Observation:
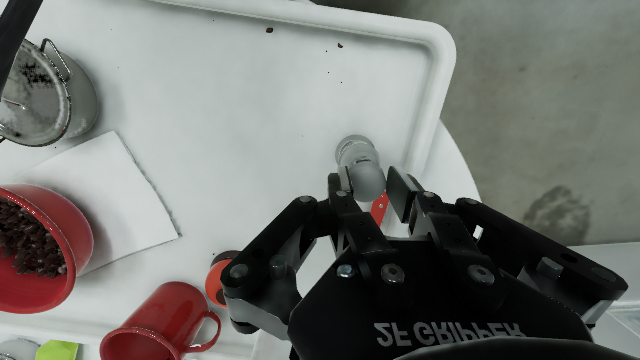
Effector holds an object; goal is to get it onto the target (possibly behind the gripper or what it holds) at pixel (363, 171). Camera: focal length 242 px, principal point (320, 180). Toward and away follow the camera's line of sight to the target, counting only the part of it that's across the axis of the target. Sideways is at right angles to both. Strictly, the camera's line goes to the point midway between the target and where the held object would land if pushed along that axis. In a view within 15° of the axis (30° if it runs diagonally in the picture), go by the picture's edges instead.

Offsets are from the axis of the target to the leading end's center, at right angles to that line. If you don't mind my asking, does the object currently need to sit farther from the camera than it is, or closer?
farther
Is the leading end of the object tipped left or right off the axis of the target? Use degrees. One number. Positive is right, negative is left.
0
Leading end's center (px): (364, 180)
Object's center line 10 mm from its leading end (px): (367, 186)
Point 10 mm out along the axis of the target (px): (364, 174)
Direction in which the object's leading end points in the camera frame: [-0.02, -0.39, 0.92]
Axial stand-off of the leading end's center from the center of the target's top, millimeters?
Unclear at this size: probably 24 to 46 mm. A closer look would help.
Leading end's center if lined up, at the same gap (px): (368, 182)
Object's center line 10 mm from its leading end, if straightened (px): (366, 185)
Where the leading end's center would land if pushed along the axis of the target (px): (359, 169)
